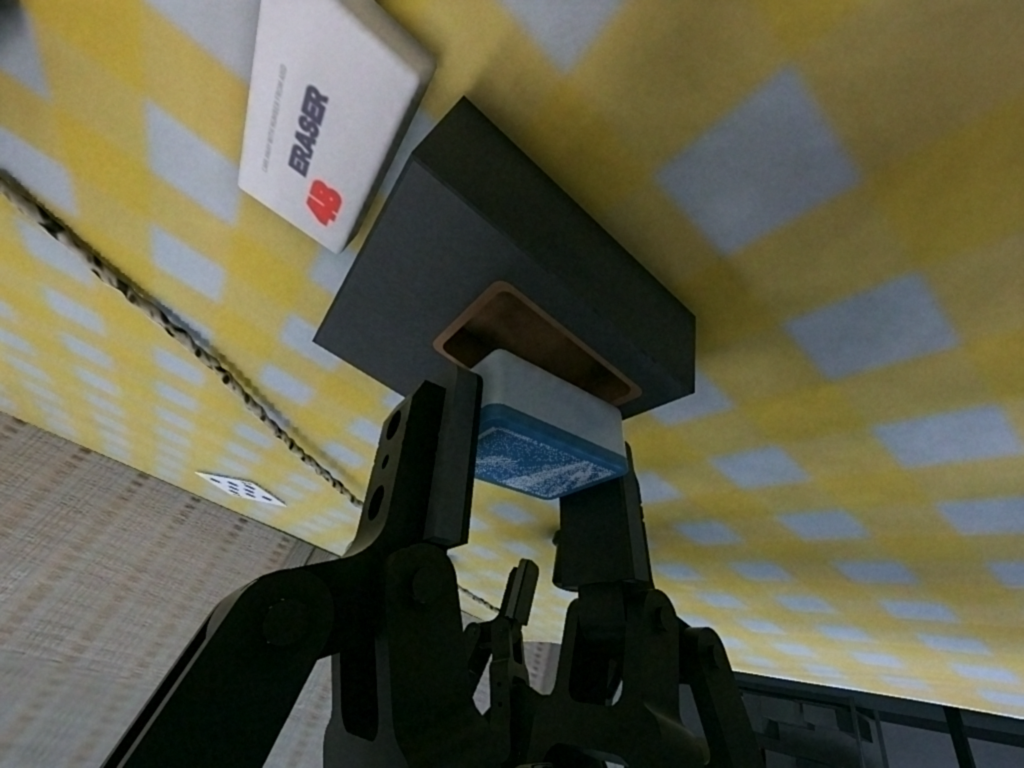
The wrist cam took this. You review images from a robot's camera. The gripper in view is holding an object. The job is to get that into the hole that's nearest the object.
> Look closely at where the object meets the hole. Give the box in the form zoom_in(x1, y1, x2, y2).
zoom_in(380, 230, 680, 530)
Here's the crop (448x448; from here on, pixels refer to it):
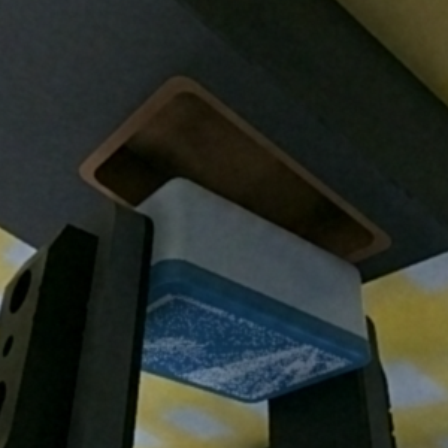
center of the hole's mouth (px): [229, 206]
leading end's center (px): [220, 256]
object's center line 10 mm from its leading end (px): [219, 306]
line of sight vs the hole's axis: 51 degrees
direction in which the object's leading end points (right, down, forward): [0.04, -0.83, 0.56]
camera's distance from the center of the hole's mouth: 11.1 cm
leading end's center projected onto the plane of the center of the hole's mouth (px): [228, 230]
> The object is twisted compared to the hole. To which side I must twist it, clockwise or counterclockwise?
Counterclockwise
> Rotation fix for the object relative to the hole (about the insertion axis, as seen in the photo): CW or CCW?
CCW
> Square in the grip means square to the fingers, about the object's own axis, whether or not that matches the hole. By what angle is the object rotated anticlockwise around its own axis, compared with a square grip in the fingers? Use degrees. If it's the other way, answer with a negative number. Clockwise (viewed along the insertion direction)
0
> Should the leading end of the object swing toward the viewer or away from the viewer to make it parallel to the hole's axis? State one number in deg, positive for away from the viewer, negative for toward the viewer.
1
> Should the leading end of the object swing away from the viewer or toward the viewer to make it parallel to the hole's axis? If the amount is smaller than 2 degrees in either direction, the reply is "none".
none
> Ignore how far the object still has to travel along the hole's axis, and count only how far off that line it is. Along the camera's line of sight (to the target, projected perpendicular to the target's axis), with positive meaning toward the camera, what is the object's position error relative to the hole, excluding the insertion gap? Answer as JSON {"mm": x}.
{"mm": -7}
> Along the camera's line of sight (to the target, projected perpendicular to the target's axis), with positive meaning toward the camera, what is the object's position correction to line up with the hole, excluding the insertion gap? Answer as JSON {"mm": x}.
{"mm": 7}
